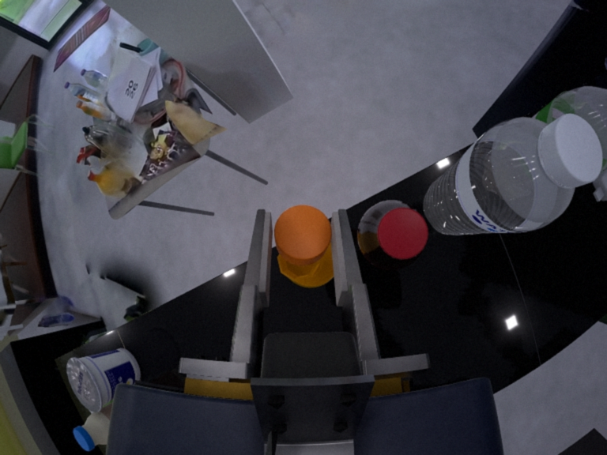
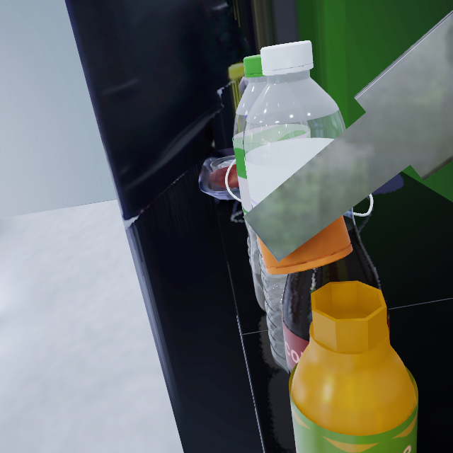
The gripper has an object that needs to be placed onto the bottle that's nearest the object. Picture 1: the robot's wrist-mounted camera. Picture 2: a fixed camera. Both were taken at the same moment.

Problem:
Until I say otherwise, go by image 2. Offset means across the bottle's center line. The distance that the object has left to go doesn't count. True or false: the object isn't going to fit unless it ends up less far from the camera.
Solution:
True
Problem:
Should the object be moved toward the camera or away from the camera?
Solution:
toward the camera
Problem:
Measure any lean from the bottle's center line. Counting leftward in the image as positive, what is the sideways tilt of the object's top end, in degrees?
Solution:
11.8°
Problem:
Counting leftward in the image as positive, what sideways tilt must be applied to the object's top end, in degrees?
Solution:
-11.8°
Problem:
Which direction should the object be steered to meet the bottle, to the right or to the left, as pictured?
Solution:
It should be steered to the right.
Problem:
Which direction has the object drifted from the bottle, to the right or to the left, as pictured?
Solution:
It has drifted to the left.
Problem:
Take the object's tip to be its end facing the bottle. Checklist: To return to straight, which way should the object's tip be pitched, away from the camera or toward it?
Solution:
The tip should be pitched 18.6° away from the camera.
